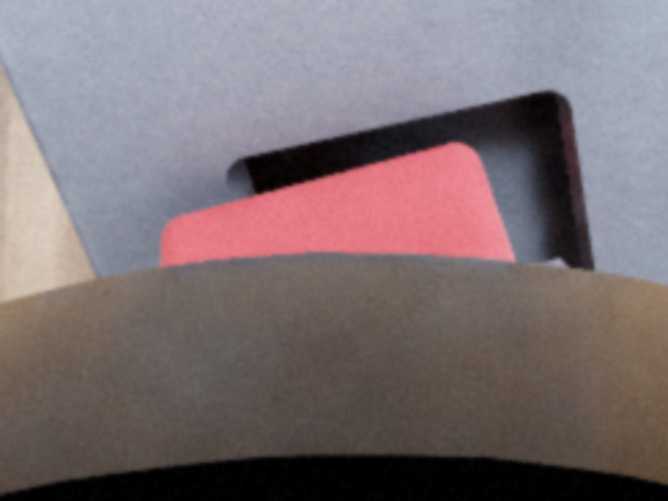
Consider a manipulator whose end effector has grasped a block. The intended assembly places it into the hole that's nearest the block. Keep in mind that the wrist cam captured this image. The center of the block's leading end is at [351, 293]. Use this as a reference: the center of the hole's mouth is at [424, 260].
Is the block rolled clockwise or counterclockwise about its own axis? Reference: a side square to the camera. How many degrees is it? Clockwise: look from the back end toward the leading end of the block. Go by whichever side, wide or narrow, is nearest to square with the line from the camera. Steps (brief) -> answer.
Across its leading end, its midline runs from [208, 330] to [496, 256]
Square to the camera, that would run from [204, 318] to [498, 269]
So it's rolled about 7° counterclockwise
So: 7° counterclockwise
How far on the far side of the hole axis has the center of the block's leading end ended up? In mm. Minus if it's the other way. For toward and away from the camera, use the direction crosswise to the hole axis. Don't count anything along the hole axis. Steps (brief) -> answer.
Leading end at [351, 293], hole at [424, 260]
Gap along the axis ≈ 2.7 mm
Pushed straight in, it lands at [350, 281]
Its miss has a component of 11.8 px to the far side
Scale that way ≈ 5.67 px/mm
Offset = 11.8 / 5.67 = 2.1 mm
So: 2.1
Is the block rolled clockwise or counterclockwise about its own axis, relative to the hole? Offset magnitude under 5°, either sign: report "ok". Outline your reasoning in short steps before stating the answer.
Across its leading end, its midline runs from [208, 330] to [496, 256]
Matched to the hole, that would run from [207, 328] to [496, 258]
So it's rolled about 1° counterclockwise
So: ok
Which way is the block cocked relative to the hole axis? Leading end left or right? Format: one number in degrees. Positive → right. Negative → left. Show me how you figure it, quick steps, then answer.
Leading end at [351, 293]
10 mm back along its center line: [359, 341]
If it were straight, that would be at [355, 343]
The difference has a component of 3.9 px right
At about 7.69 px/mm, that's 3.9 / 7.69 = 0.5 mm
Its back end leans asin(0.5 / 10) = 3° that way, so its leading end points left
So: -3
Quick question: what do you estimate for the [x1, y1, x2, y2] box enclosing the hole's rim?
[219, 85, 605, 406]
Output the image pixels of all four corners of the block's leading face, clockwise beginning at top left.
[160, 214], [467, 132], [521, 364], [251, 432]
